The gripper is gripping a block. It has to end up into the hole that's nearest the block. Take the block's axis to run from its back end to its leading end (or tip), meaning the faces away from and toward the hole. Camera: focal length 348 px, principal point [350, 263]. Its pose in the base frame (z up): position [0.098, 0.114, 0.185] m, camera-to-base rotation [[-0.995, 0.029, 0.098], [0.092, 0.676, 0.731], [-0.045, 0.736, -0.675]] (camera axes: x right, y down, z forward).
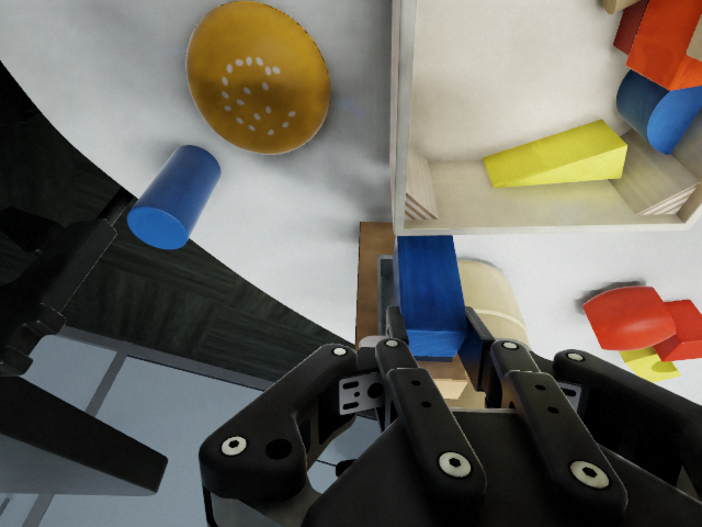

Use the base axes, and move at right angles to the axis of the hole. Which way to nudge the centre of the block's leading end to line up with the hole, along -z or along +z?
-z

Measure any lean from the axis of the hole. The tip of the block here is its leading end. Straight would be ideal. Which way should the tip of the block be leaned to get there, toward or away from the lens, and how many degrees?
Toward the lens, 7°

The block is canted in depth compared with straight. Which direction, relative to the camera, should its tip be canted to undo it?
Toward the camera

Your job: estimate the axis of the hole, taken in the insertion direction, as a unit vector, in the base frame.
[0.10, 0.99, 0.00]

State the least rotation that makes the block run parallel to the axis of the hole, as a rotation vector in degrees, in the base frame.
[7, -1, -1]

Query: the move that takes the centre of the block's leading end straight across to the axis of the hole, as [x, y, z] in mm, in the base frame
[4.8, -0.5, -3.9]

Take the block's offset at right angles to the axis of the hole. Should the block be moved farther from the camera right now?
Yes

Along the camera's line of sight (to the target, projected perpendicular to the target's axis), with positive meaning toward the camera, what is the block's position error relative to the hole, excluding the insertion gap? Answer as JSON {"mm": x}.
{"mm": 2.4}

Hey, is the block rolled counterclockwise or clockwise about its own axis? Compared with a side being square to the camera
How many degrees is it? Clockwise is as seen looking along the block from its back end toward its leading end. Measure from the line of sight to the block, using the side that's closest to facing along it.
Counterclockwise, 19 degrees
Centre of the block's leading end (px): [420, 303]
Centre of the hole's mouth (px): [410, 301]
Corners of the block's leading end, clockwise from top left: [392, 258], [441, 259], [455, 357], [396, 355]
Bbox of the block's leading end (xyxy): [392, 258, 455, 357]
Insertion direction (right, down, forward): [-0.01, 0.68, 0.74]
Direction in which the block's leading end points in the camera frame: [0.02, 0.58, 0.81]
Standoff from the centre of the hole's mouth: 0.42 cm
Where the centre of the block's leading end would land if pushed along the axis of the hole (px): [419, 307]
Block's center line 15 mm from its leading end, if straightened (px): [425, 285]
